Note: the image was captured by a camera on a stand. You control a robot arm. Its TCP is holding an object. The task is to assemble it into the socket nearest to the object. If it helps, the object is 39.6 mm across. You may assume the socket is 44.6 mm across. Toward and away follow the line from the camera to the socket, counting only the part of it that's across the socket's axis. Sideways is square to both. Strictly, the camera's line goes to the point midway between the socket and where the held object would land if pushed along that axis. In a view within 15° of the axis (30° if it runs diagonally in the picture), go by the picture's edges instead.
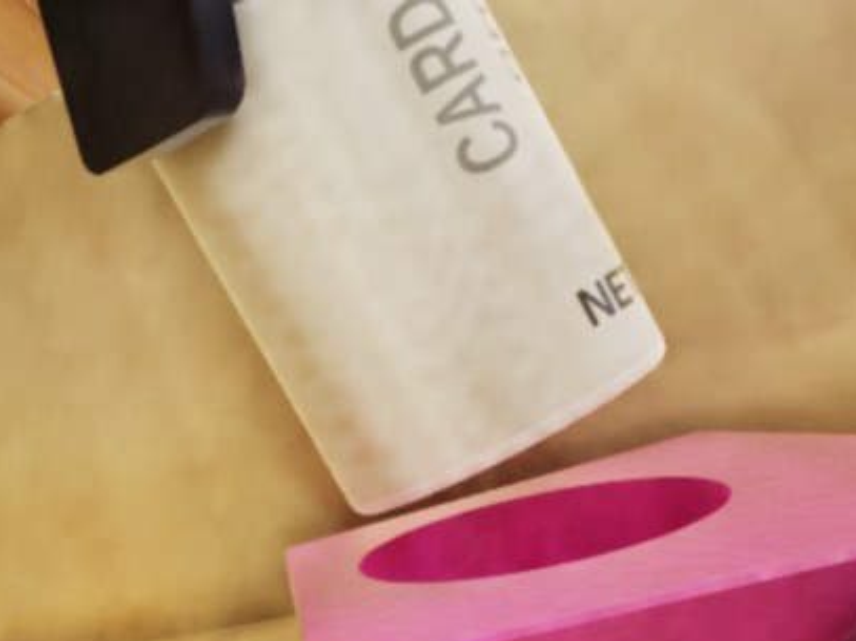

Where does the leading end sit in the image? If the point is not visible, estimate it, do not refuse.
(496, 440)
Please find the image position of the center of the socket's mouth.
(522, 527)
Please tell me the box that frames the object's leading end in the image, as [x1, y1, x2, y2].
[358, 351, 669, 518]
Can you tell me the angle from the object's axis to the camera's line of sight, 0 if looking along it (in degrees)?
83
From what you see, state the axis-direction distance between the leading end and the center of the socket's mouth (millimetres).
13.0
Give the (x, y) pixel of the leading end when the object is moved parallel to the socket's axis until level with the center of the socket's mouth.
(516, 534)
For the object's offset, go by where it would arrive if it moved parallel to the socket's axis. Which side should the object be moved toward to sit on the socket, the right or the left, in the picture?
right
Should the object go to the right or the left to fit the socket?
It should go to the right.
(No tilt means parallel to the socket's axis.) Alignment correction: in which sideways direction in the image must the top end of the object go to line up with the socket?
Right
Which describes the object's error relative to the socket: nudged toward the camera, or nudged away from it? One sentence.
It's nudged toward the camera.
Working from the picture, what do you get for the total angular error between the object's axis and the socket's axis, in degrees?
14
